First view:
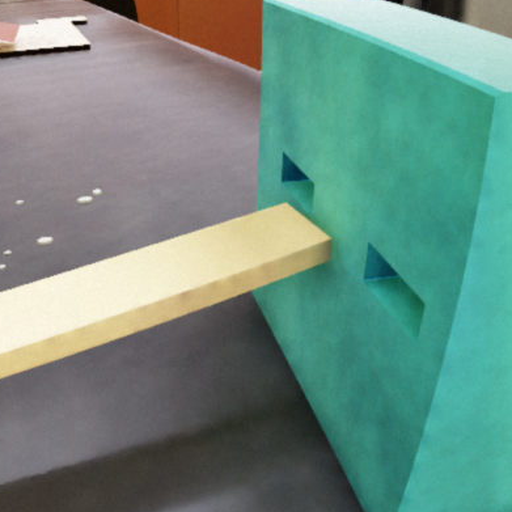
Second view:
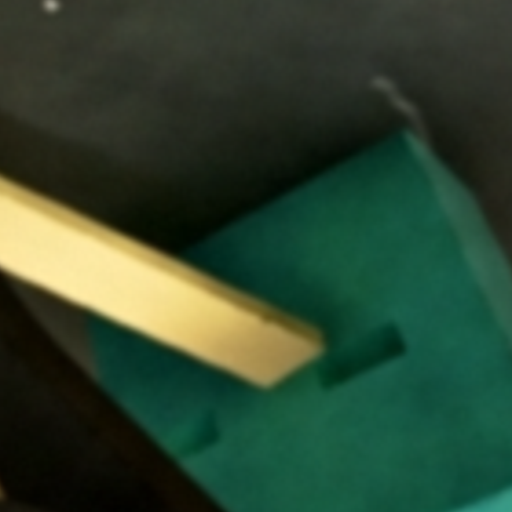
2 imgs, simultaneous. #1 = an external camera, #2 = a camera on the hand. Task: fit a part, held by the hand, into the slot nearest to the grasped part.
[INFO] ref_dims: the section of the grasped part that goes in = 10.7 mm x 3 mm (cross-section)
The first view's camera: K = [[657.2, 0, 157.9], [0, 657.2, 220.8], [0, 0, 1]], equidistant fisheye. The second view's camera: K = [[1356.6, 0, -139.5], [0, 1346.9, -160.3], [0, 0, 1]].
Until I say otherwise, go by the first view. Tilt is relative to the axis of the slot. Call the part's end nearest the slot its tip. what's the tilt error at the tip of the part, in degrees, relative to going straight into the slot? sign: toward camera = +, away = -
-12°

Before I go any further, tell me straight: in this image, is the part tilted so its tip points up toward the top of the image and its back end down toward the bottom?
Yes

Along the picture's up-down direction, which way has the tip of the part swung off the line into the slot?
Upward

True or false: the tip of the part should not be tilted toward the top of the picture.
True

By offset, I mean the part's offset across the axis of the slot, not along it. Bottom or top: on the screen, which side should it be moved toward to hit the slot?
top

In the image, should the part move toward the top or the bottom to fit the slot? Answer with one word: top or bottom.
top

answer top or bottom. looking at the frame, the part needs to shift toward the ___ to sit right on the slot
top

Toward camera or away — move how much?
6 mm away from the camera.

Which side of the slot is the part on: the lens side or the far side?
the lens side
